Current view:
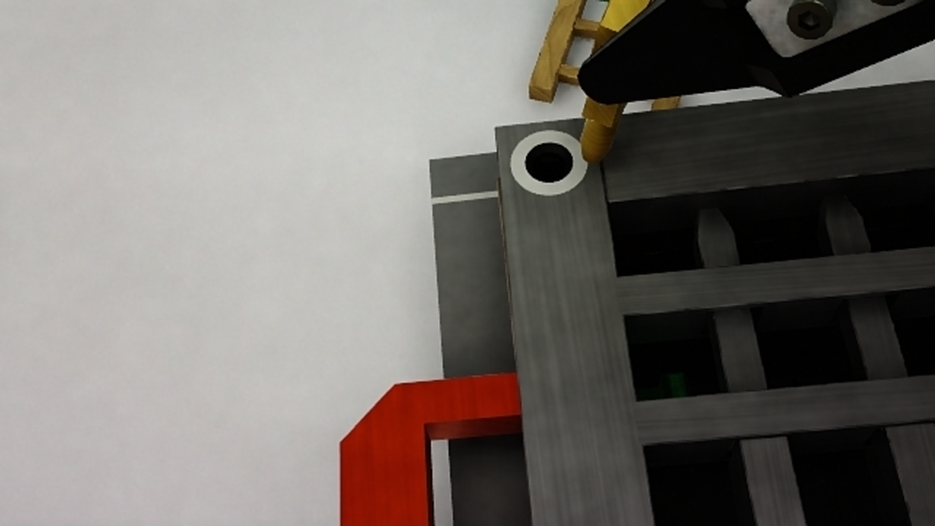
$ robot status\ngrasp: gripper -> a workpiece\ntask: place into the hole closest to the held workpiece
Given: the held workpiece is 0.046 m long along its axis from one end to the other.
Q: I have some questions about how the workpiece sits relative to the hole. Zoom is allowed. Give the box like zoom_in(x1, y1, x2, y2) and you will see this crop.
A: zoom_in(470, 50, 700, 280)
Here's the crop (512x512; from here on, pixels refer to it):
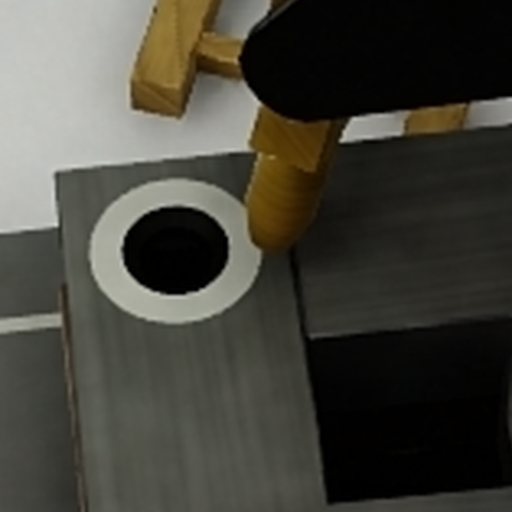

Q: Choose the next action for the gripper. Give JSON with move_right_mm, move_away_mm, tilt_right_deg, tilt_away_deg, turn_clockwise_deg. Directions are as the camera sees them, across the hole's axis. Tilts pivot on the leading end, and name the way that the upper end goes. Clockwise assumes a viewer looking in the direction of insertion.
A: {"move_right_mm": -8.1, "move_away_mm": 1.3, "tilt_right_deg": -12, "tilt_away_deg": -13, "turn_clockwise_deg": 0}

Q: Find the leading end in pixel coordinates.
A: x=269, y=239

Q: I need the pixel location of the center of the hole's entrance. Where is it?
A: x=175, y=250

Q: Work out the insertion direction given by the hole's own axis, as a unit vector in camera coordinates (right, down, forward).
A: [0.09, 0.46, 0.88]

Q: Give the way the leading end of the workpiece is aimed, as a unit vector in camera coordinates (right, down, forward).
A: [-0.13, 0.63, 0.76]

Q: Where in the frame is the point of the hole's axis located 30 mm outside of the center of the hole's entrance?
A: x=167, y=32

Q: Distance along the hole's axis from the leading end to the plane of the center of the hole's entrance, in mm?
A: 3.4 mm

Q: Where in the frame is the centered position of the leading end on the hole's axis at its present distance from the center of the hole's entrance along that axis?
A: x=174, y=228

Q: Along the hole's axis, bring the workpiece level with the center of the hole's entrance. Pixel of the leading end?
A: x=269, y=261
